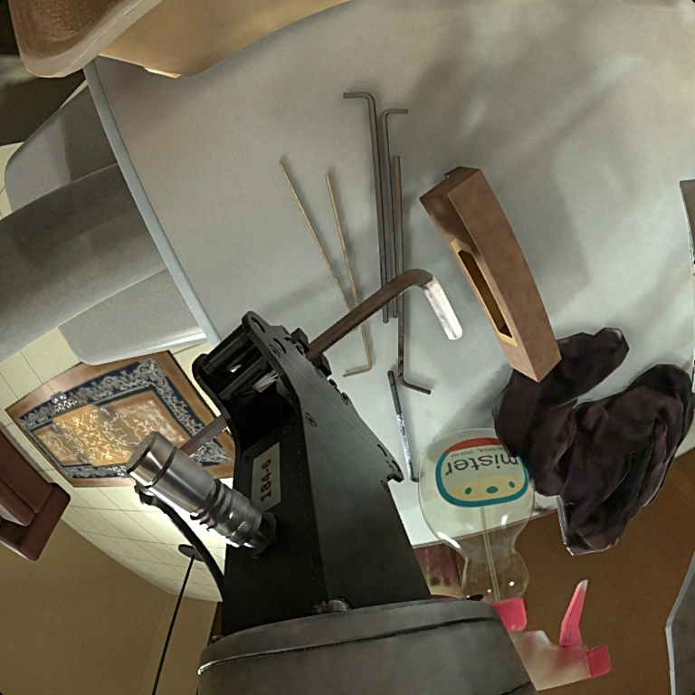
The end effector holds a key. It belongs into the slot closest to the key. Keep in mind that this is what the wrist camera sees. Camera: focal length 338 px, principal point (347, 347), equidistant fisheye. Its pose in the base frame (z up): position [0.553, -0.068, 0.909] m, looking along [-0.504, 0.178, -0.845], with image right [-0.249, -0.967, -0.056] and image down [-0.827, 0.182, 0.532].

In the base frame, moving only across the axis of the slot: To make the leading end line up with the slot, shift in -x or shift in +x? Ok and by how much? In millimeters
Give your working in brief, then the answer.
Move down in the image ≈ 13.5 mm, along [-0.74, -0.49, 0.46]
Move away from the camera ≈ -17.1 mm, along [-0.59, 0.12, -0.80]
x: 13.5 × -0.74 + -17.1 × -0.59 = 0.1 mm
=> +x, 0.1 mm

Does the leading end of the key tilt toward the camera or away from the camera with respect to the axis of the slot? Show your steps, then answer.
If it were straight, the key would be seen about 72° from end-on
It's seen about 78° from end-on
Its rear end leans 78 - 72 = 6° away from the camera, so its leading end points toward the camera
=> toward

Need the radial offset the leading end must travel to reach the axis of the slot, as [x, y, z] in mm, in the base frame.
[0.1, -8.8, 19.9]

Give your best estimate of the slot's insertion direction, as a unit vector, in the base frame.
[0.34, -0.86, -0.38]

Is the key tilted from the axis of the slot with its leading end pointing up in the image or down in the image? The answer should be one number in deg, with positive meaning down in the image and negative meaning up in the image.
3

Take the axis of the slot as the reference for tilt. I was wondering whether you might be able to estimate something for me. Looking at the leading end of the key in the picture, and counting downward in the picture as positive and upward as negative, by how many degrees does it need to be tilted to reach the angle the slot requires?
-3°

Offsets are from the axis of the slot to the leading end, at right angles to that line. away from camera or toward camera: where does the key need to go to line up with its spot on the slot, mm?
toward camera, 17.1 mm
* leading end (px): (445, 295)
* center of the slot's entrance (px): (486, 295)
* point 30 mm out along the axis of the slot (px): (442, 334)

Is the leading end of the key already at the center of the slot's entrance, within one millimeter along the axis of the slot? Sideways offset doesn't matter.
no
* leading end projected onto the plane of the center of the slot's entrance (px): (459, 283)
